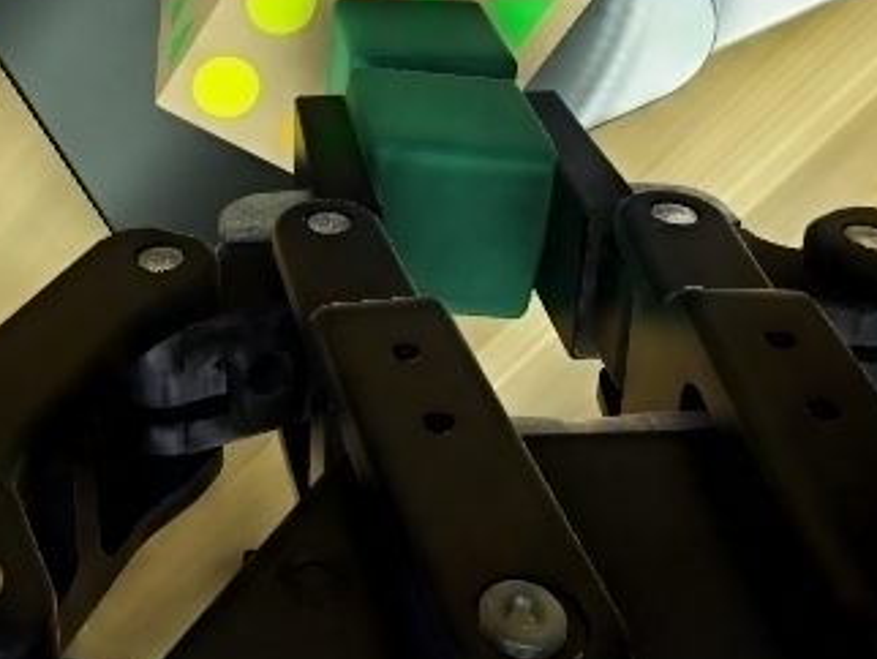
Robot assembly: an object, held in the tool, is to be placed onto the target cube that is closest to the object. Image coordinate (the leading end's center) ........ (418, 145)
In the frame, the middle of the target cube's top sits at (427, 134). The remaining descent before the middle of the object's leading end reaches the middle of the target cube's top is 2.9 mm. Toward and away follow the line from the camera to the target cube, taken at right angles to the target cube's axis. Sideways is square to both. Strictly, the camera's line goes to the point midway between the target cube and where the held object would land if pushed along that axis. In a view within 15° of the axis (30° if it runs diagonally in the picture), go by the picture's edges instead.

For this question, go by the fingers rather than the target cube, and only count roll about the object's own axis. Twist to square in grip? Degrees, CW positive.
-7°
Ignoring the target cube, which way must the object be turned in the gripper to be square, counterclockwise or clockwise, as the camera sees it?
It must be turned counterclockwise in the gripper.
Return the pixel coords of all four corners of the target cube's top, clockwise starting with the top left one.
(354, 56), (521, 62), (496, 206), (338, 202)
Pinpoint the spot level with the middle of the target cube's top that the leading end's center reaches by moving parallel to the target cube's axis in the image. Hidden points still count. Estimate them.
(415, 135)
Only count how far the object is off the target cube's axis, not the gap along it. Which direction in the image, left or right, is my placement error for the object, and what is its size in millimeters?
Left, 1.9 mm
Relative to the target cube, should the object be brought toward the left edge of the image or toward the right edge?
It should be brought toward the right edge.
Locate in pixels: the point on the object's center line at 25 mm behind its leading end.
(453, 236)
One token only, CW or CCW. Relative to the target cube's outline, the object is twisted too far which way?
CW
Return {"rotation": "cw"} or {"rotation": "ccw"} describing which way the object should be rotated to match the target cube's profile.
{"rotation": "ccw"}
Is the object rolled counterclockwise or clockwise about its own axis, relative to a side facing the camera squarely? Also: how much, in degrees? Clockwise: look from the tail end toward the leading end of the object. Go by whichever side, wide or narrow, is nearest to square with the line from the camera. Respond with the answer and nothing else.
Clockwise, 28 degrees
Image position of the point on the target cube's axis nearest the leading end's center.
(431, 143)
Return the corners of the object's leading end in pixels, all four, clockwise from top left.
(348, 61), (519, 76), (483, 223), (323, 210)
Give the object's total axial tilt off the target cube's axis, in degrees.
0 degrees
